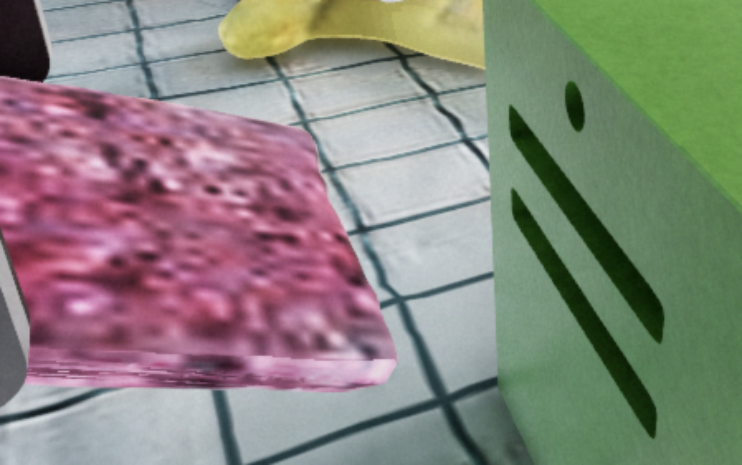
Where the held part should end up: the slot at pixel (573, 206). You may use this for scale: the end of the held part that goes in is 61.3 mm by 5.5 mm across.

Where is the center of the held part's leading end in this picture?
[347, 236]
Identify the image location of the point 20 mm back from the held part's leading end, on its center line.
[195, 219]
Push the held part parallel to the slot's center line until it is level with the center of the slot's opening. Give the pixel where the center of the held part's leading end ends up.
[582, 186]
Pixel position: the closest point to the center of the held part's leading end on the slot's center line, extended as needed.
[347, 256]
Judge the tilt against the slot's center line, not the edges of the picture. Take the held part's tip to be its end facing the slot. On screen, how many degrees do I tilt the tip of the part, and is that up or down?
18°, up
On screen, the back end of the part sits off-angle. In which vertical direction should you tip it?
Down
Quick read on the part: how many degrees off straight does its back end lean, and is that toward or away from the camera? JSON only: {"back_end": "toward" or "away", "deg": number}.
{"back_end": "toward", "deg": 14}
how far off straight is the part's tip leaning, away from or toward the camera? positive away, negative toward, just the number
+14°
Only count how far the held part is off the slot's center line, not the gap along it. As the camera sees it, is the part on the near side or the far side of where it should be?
the near side
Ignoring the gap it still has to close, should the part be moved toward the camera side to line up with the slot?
No
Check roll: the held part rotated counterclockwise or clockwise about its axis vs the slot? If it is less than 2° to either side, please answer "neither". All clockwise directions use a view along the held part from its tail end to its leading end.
neither
